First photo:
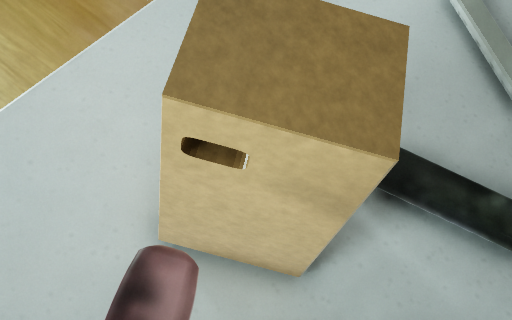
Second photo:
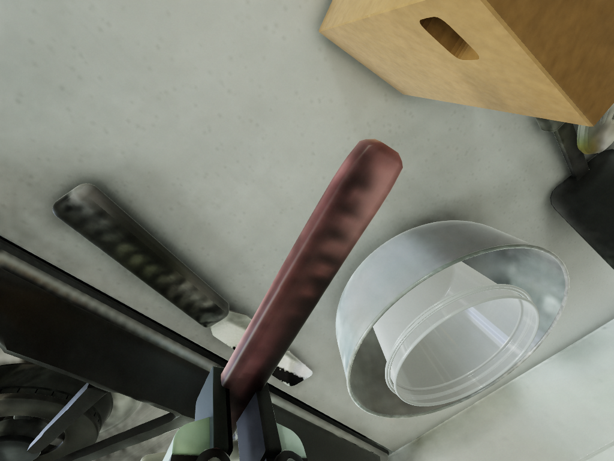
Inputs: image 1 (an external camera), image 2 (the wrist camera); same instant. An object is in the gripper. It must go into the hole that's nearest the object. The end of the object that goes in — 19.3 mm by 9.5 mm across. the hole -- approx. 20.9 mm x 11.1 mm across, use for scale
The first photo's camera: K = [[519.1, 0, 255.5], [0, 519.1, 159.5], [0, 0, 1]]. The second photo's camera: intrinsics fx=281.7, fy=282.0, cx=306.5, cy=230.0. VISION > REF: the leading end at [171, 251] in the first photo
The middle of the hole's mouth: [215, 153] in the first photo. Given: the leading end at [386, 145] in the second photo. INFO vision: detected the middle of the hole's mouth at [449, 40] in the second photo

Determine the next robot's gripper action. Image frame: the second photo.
Shift the object 6 mm away from the camera. Then push it straight in.
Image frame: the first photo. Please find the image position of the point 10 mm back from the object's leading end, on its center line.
[159, 288]
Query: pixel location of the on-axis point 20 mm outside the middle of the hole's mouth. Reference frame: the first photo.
[197, 213]
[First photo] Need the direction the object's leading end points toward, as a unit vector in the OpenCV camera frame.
[0.21, -0.83, 0.52]
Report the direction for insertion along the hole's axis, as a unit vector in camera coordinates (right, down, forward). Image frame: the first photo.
[0.21, -0.83, 0.51]
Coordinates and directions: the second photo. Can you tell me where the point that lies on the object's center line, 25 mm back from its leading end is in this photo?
[345, 211]
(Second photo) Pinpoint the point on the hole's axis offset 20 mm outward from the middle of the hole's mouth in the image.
[410, 105]
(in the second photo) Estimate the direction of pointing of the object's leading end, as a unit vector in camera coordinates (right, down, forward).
[0.47, -0.82, -0.33]
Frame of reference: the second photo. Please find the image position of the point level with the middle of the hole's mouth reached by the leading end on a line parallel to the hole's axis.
[455, 31]
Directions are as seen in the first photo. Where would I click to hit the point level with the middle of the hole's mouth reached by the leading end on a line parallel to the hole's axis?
[205, 141]
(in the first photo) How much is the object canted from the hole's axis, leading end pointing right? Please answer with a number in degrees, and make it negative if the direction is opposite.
0.2
